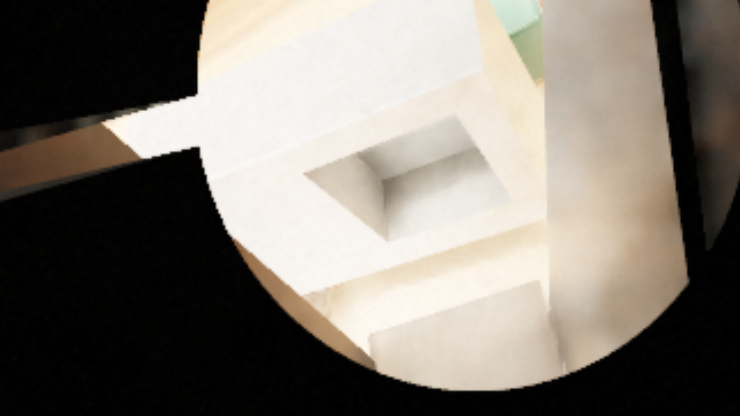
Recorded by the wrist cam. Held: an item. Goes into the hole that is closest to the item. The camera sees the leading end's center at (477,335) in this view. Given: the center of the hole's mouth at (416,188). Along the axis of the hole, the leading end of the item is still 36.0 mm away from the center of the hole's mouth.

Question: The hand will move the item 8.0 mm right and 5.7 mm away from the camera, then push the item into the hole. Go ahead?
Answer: No. That move goes the wrong way. Tilt the item's back end 3 degrees left and 5 degrees away from the camera, pivoting on its leading end. Turn it 5 degrees counterclockwise, as seen from its back end. Shift the item 8.0 mm left and 5.7 mm away from the camera. Then slide it straight in.

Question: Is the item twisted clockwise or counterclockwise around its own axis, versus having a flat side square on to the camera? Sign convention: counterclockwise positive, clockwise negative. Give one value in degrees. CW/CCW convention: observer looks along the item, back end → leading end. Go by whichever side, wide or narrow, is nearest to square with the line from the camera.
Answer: 13
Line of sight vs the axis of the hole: 56 degrees
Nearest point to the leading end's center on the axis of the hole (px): (435,351)
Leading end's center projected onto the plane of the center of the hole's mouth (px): (453,167)
